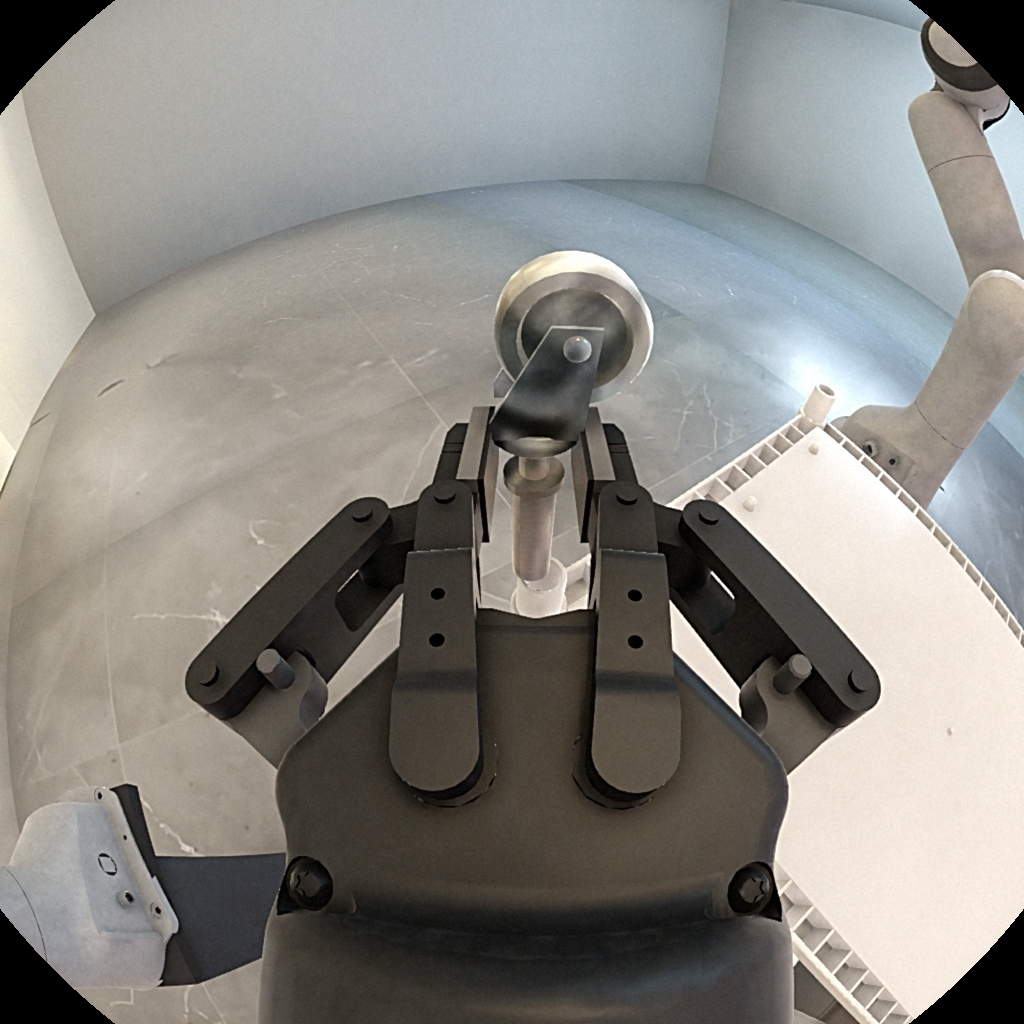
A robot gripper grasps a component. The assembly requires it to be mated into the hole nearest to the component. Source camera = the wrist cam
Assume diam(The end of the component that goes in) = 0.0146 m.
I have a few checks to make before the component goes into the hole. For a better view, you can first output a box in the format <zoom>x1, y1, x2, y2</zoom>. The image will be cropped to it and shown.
<zoom>460, 480, 610, 630</zoom>
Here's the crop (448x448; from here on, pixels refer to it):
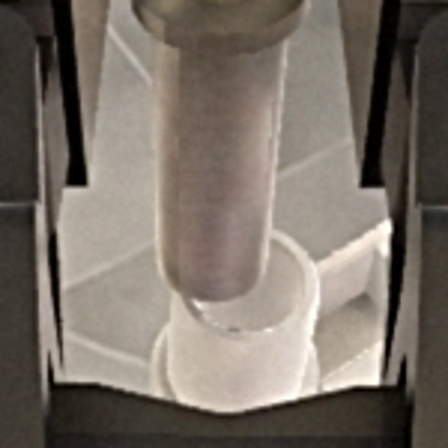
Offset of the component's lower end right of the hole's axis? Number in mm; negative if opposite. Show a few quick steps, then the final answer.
Lower end at [212, 267], hole at [247, 281]
Gap along the axis ≈ 3.8 mm
Pushed straight in, it lands at [210, 282]
Its miss has a component of 36.5 px left
Scale that way ≈ 7.36 px/mm
Offset = 36.5 / 7.36 = 5.0 mm
=> -5.0
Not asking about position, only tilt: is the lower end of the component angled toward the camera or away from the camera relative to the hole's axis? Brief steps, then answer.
If it were straight, the component would be seen about 31° from end-on
It's seen about 35° from end-on
Its back end leans 35 - 31 = 4° away from the camera, so its lower end points toward the camera
=> toward
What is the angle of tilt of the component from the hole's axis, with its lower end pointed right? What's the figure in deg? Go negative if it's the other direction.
1
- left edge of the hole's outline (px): [191, 274]
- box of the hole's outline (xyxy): [191, 234, 303, 330]
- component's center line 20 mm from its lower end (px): [217, 174]
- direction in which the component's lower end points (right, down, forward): [0.00, 0.67, 0.74]
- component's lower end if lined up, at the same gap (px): [249, 267]
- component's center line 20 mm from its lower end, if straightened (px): [220, 183]
